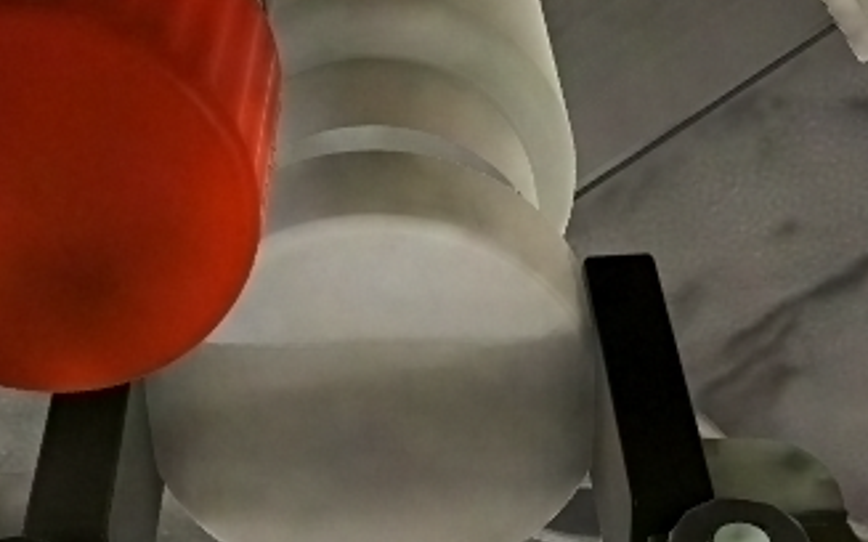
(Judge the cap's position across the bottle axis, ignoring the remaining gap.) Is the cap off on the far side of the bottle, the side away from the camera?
No

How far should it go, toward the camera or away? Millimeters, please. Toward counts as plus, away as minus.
-3.3 mm

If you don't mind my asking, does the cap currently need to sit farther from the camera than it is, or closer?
farther
